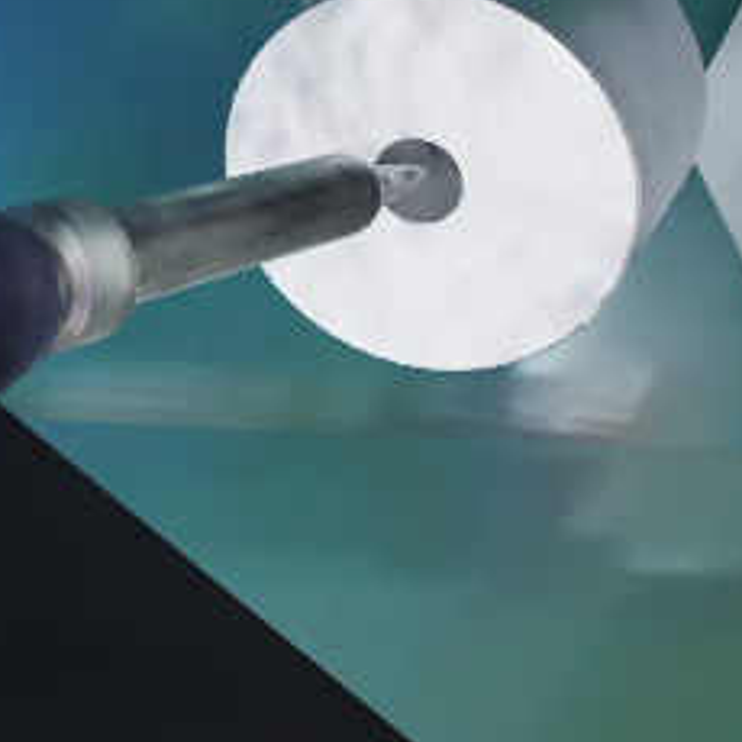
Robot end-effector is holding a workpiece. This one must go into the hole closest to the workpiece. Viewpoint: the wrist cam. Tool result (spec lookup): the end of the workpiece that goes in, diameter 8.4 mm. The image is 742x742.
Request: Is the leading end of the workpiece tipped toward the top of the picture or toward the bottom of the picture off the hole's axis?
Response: down
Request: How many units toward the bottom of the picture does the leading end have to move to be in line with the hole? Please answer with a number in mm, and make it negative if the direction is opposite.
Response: 4.4
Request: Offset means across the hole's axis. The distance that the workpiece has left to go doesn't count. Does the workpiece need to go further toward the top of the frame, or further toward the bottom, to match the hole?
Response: Further toward the bottom
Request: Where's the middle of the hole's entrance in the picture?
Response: (417, 181)
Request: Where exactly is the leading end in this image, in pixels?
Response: (425, 171)
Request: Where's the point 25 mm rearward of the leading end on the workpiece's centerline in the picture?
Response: (297, 206)
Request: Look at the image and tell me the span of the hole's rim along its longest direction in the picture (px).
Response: 95
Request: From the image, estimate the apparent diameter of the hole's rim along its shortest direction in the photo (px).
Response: 82
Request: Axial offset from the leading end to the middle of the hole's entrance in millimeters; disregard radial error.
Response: 7.6 mm
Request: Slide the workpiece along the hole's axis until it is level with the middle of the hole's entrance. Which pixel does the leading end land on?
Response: (446, 149)
